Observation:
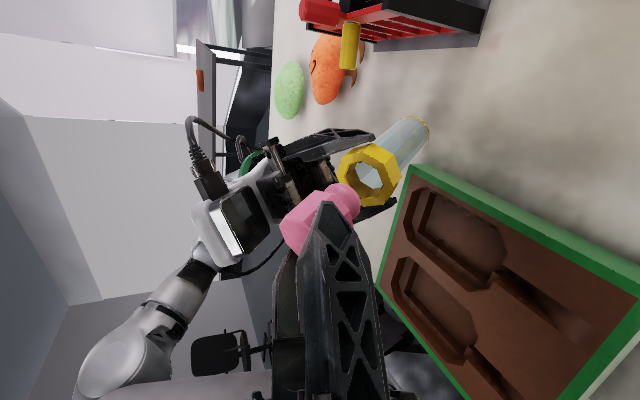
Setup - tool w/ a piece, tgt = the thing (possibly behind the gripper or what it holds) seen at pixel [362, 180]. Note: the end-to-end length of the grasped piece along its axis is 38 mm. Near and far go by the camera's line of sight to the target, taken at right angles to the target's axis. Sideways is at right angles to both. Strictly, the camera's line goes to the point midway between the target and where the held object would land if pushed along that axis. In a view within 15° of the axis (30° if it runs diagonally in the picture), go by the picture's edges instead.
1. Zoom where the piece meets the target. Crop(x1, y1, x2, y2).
crop(280, 150, 410, 280)
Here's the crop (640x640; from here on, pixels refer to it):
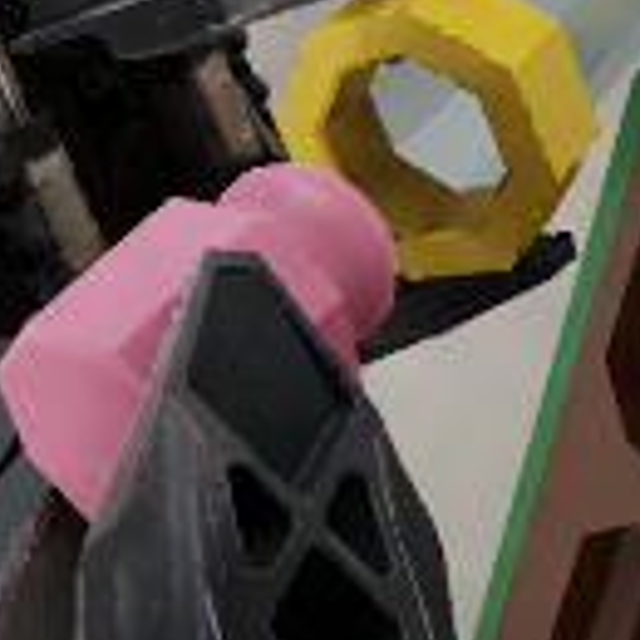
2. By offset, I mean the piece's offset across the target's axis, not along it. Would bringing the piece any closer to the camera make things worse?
Yes
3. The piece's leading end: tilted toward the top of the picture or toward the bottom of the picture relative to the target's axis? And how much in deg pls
Up, 1 deg
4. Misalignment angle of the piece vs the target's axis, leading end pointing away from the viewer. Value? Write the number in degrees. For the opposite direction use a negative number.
-6
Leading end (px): (324, 234)
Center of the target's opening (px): (407, 152)
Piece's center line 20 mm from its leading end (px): (217, 342)
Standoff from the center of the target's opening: 22.0 mm
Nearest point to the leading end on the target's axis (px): (315, 240)
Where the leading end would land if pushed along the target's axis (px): (416, 146)
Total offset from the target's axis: 1.6 mm
